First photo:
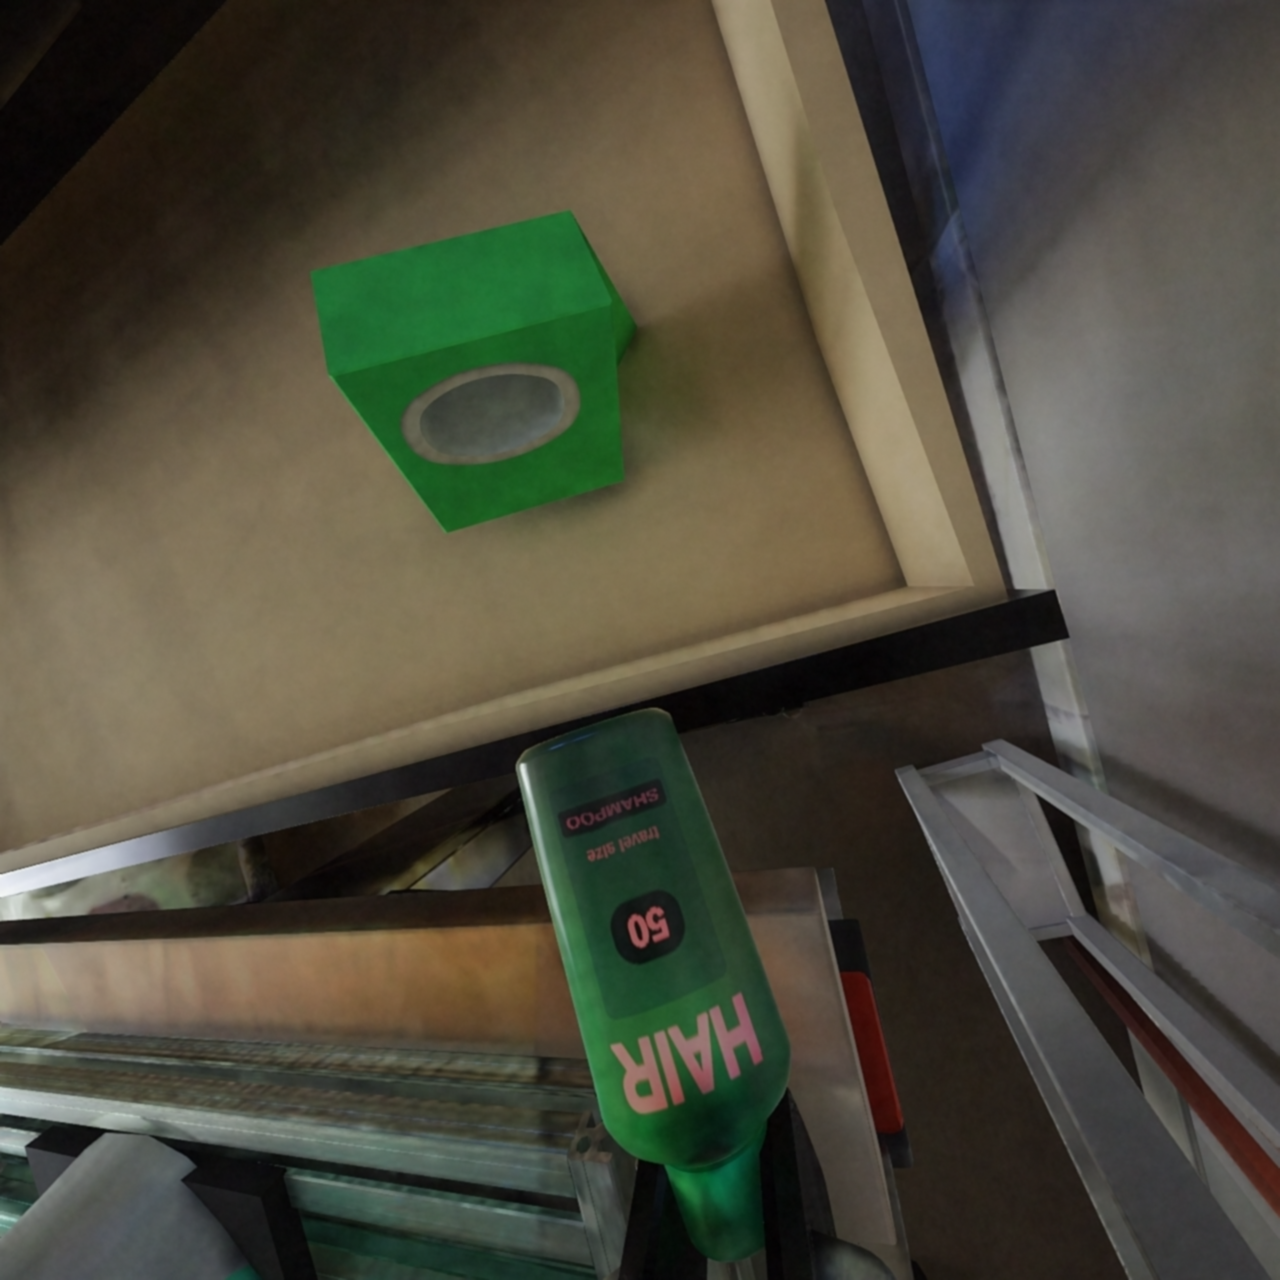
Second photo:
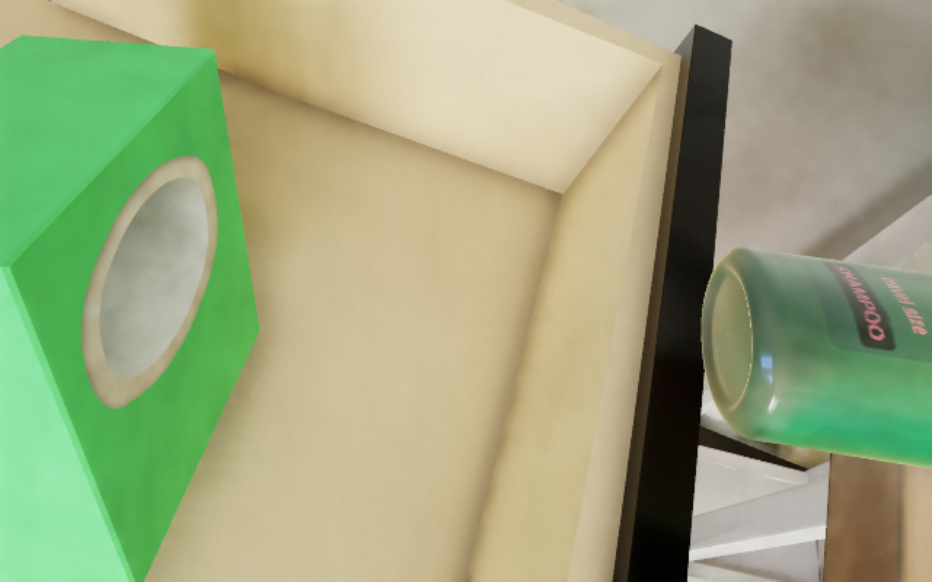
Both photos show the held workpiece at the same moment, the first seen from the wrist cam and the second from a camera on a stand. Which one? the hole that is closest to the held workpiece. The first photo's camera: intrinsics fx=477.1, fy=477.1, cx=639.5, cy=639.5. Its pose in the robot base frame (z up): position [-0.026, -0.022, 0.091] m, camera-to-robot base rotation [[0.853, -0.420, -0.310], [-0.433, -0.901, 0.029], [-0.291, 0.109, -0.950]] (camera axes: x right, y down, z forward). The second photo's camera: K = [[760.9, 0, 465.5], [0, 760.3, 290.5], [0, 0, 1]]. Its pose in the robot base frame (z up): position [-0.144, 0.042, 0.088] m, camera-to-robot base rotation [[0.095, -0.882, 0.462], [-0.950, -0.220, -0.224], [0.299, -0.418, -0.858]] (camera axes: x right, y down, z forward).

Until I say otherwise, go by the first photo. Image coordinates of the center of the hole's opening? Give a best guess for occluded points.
(494, 418)
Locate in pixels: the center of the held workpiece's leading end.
(591, 729)
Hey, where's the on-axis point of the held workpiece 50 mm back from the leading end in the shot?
(656, 941)
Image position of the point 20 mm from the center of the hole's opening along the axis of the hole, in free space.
(510, 468)
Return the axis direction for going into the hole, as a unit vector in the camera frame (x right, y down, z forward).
[-0.33, -0.89, 0.31]
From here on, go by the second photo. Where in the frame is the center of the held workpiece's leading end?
(724, 334)
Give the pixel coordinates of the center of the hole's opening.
(161, 271)
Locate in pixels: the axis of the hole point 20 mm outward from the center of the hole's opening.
(270, 281)
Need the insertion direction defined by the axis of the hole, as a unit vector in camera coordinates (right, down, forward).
[-1.00, -0.09, 0.04]
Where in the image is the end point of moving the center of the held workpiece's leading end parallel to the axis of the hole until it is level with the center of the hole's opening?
(164, 285)
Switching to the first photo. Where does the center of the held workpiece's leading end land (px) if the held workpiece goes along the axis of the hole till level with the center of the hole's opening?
(496, 425)
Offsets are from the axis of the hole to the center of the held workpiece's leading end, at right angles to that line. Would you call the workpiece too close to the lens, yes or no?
No
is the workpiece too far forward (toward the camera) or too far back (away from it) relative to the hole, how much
too far back, 3.0 mm
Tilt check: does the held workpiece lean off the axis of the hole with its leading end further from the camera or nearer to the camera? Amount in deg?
nearer, 4.1°
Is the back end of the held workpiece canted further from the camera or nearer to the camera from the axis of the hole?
further
